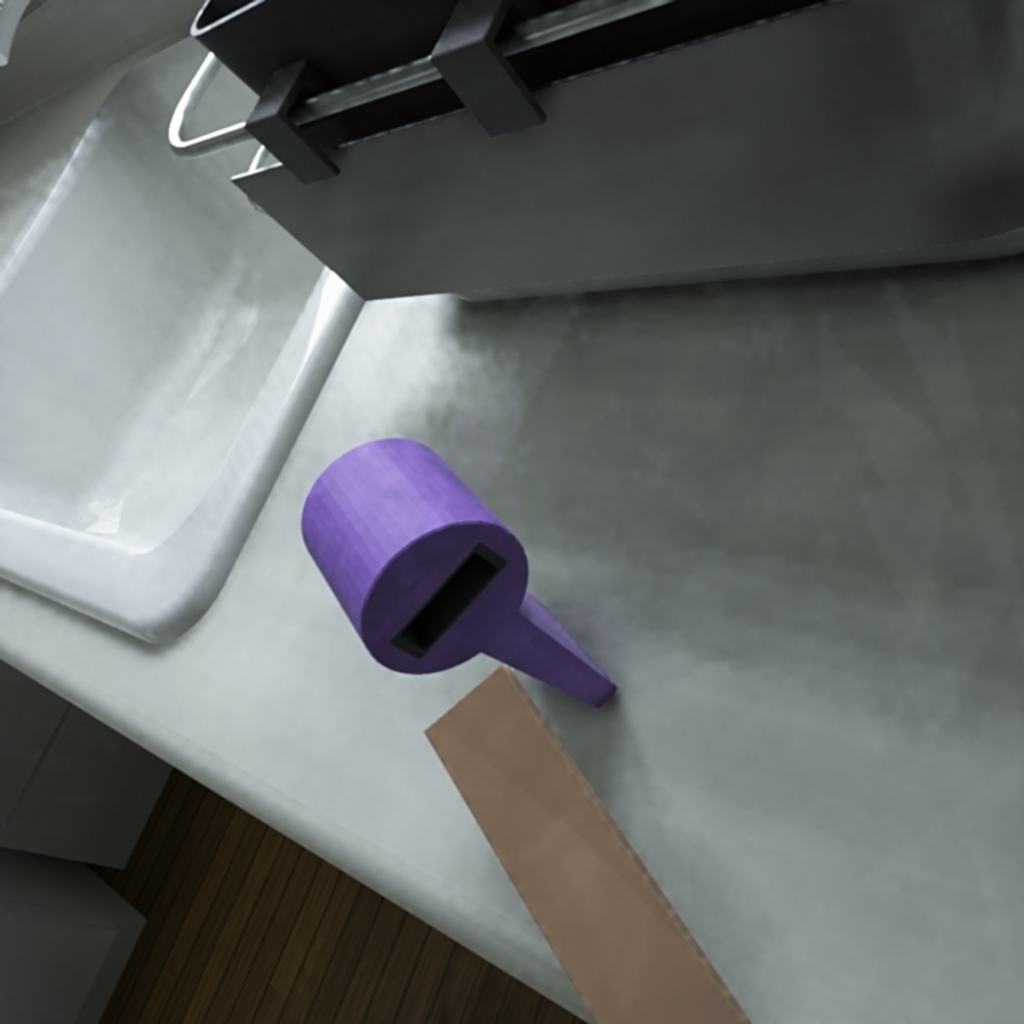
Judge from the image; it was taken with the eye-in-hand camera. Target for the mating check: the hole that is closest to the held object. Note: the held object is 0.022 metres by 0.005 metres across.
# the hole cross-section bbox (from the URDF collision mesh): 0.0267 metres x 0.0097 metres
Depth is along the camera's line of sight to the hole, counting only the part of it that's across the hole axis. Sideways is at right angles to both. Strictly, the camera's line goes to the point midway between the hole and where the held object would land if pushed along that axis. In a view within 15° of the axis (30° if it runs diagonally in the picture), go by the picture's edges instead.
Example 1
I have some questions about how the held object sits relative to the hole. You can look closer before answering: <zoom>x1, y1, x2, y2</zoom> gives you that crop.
<zoom>100, 394, 730, 1024</zoom>
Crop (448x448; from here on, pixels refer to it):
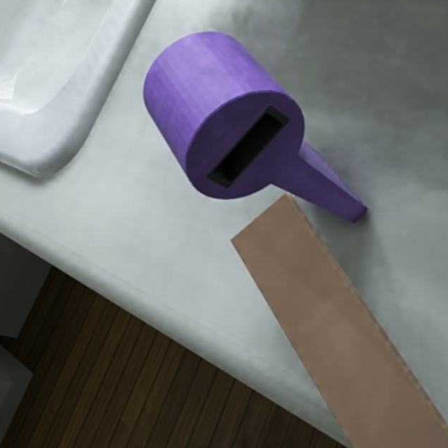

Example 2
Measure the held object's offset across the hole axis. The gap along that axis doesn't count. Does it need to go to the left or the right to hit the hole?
right

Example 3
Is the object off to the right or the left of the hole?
It's off to the left.

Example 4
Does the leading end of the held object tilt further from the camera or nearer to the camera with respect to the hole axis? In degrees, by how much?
Nearer, 16°

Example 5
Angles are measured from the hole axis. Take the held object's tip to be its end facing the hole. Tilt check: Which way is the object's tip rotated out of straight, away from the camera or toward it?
The tip is rotated 16° toward the camera.
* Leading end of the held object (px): [261, 217]
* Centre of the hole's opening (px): [248, 148]
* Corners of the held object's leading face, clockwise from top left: [229, 240], [285, 192], [292, 194], [237, 241]
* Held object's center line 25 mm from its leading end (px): [306, 289]
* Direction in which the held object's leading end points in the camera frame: [-0.53, -0.69, 0.50]
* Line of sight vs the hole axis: 46°
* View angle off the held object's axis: 68°
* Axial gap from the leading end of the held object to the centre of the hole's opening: 2.92 cm
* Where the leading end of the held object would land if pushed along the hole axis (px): [220, 159]
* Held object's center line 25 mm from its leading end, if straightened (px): [303, 278]
